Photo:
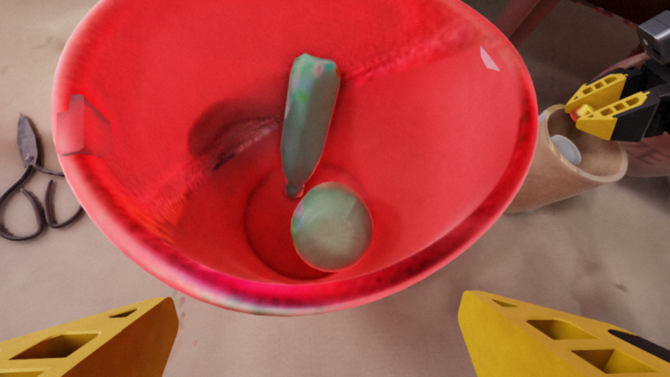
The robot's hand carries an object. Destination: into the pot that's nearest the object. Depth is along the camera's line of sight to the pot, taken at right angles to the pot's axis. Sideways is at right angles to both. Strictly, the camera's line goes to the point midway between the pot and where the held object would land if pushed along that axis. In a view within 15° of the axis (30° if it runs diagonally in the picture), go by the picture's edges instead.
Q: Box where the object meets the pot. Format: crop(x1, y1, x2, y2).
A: crop(480, 40, 650, 210)
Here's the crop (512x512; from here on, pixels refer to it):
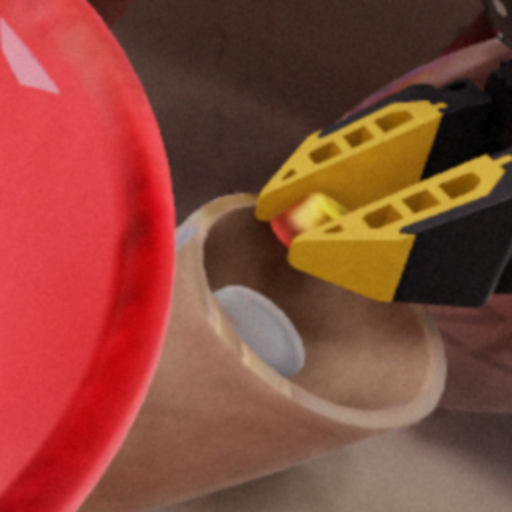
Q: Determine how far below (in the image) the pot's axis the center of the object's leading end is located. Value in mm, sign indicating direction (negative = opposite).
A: -27.0
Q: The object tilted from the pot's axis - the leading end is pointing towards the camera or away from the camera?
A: towards
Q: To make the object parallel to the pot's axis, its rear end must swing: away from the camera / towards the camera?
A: towards
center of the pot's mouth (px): [317, 301]
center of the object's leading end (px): [298, 241]
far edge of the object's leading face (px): [308, 236]
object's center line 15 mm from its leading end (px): [334, 218]
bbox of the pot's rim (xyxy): [203, 205, 431, 410]
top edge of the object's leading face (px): [272, 217]
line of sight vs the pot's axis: 61.2°
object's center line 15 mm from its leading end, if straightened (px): [331, 220]
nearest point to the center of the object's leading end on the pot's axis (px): [330, 294]
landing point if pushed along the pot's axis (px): [285, 249]
